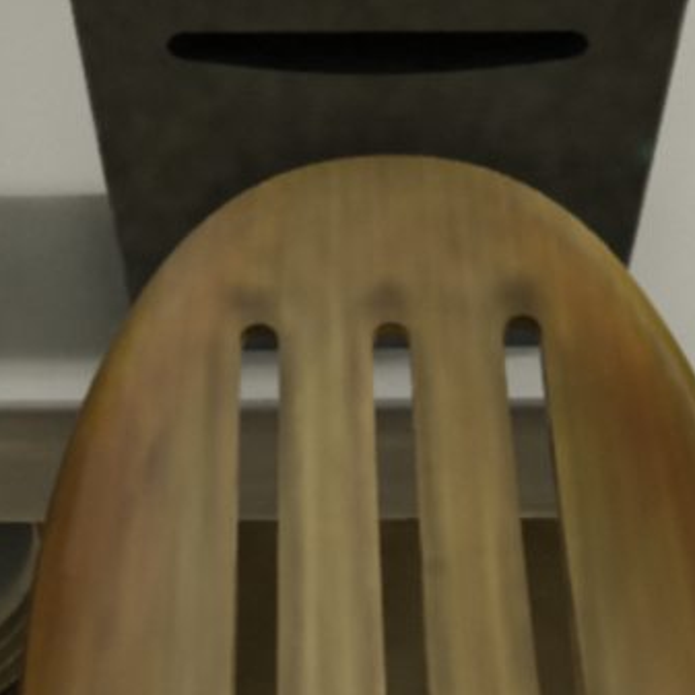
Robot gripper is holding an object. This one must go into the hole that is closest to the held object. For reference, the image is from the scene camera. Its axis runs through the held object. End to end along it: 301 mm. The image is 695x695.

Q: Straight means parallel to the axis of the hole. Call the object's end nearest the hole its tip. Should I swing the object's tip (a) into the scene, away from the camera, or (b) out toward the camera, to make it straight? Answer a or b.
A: a
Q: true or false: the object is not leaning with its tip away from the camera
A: true
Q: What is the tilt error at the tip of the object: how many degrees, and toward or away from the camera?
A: 11° toward the camera
